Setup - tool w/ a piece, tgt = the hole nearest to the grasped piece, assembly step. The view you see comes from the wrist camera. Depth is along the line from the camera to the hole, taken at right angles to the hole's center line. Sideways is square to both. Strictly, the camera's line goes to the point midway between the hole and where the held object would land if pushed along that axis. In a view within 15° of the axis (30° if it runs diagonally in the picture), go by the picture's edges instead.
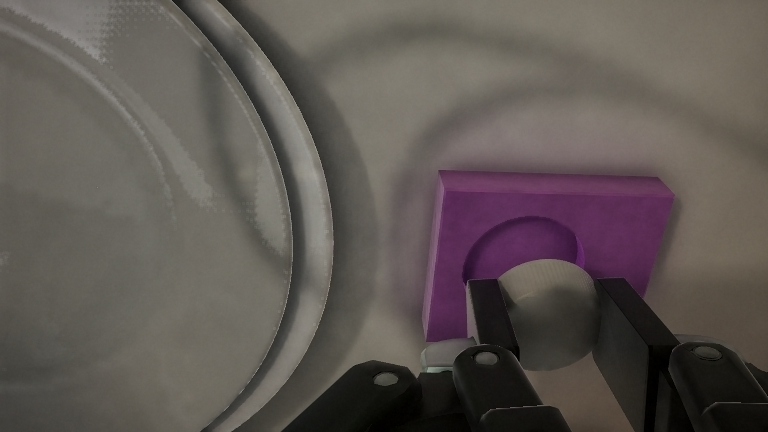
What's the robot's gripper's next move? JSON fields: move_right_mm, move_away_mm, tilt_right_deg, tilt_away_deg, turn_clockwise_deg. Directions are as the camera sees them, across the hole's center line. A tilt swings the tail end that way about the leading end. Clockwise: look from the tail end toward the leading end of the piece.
{"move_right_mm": -0.1, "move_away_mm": 2.0, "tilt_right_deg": 3, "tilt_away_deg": -3, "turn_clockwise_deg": 0}
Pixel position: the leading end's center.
(539, 305)
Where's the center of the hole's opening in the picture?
(523, 270)
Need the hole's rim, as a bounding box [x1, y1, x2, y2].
[462, 216, 584, 319]
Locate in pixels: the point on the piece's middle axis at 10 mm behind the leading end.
(549, 332)
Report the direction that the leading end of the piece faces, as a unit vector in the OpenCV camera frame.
[-0.04, -0.53, 0.84]
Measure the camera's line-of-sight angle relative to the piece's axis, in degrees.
42°
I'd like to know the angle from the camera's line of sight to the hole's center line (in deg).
37°
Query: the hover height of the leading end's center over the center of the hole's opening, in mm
18.6 mm
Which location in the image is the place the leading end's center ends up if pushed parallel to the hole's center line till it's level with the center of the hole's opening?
(521, 264)
